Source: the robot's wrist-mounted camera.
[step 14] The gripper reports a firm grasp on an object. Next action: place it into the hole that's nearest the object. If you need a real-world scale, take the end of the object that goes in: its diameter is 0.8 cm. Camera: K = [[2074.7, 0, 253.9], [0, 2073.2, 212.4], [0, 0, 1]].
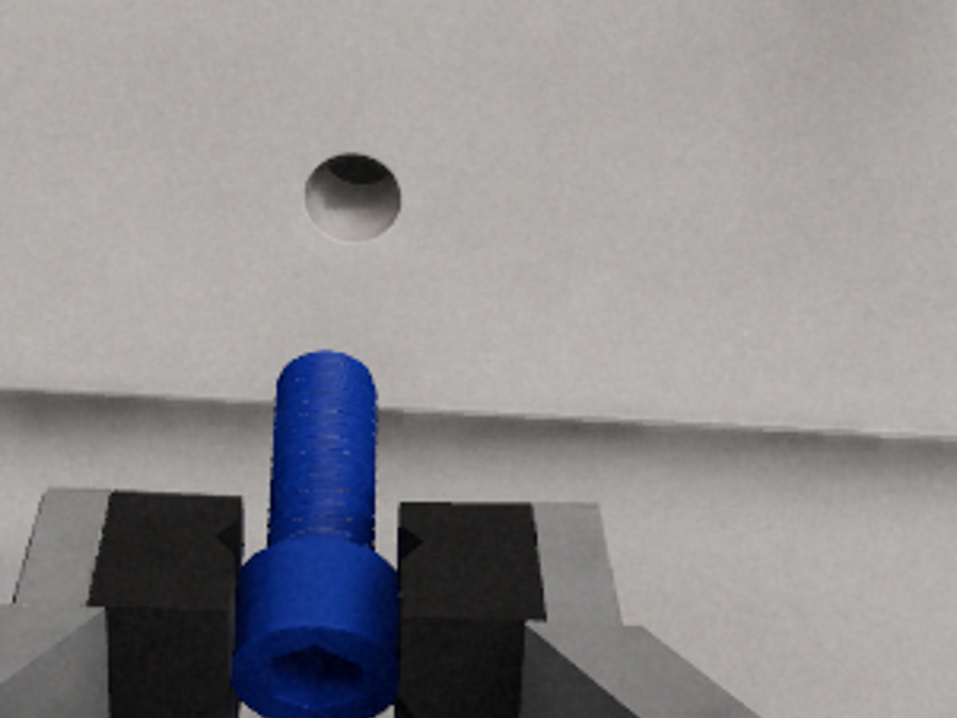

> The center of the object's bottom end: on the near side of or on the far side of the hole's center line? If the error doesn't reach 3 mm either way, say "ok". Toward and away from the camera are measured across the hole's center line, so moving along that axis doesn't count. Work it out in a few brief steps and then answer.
Leading end at [326, 385], hole at [352, 199]
Gap along the axis ≈ 33.2 mm
Pushed straight in, it lands at [353, 215]
Its miss has a component of 16.0 px to the far side
Scale that way ≈ 9.61 px/mm
Offset = 16.0 / 9.61 = 1.7 mm
So: ok
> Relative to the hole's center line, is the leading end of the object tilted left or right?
Left
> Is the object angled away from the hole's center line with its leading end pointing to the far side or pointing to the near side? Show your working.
If it were straight, the object would be seen about 29° from end-on
It's seen about 47° from end-on
Its tail end leans 47 - 29 = 18° to the far side, so its leading end points to the near side
So: Near side
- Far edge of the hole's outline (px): [345, 242]
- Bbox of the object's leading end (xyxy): [275, 350, 377, 419]
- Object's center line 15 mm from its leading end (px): [321, 532]
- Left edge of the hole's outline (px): [305, 191]
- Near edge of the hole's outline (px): [359, 155]
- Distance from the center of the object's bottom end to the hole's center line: 1.7 mm
